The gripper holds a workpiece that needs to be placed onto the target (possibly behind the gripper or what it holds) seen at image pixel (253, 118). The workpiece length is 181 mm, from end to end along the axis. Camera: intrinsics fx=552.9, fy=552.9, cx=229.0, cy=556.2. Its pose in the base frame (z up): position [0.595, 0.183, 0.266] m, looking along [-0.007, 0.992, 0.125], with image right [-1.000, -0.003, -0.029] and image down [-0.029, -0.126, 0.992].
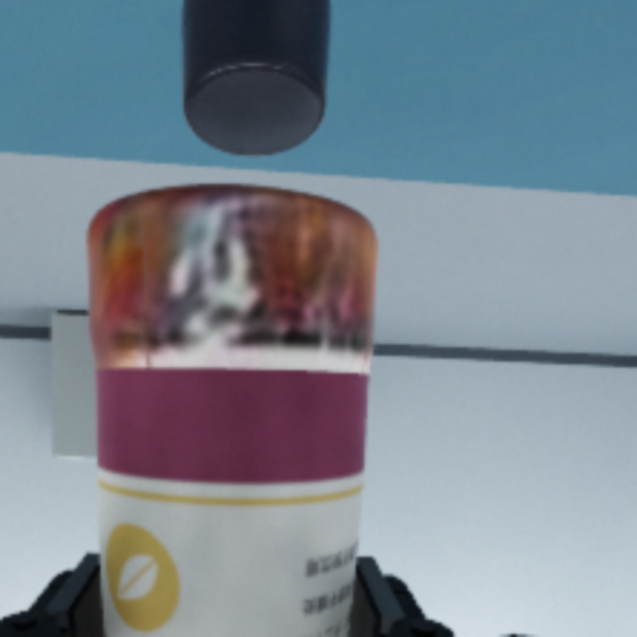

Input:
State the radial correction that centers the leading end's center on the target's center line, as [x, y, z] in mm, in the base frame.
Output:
[-4.0, -1.7, 0.0]
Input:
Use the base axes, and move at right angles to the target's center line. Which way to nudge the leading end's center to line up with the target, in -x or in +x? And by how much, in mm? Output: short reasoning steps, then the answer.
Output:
Move right ≈ 4.0 mm, along [-1.00, -0.01, 0.00]
Move away from the camera ≈ -1.6 mm, along [-0.01, 1.00, 0.00]
x: 4.0 × -1.0 + -1.6 × -0.01 = -4.0 mm
Final answer: -x, 4.0 mm
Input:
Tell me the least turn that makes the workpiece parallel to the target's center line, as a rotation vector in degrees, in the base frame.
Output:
[10, 1, 0]
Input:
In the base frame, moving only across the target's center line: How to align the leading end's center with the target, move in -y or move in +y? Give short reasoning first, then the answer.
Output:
Move right ≈ 4.0 mm, along [-1.00, -0.01, 0.00]
Move away from the camera ≈ -1.6 mm, along [-0.01, 1.00, 0.00]
y: 4.0 × -0.01 + -1.6 × 1.0 = -1.6 mm
Final answer: -y
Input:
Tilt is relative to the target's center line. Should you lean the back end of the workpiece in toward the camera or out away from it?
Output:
toward
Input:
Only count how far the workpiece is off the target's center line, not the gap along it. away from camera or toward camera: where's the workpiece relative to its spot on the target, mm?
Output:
away from camera, 1.6 mm
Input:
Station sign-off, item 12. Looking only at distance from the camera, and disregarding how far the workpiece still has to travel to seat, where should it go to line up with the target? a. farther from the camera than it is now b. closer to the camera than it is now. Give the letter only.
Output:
b
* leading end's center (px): [232, 223]
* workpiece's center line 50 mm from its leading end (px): [228, 453]
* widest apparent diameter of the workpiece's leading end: 272 px
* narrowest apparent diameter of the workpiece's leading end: 81 px
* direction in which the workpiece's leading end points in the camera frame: [0.02, -0.96, -0.29]
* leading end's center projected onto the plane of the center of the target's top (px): [235, 122]
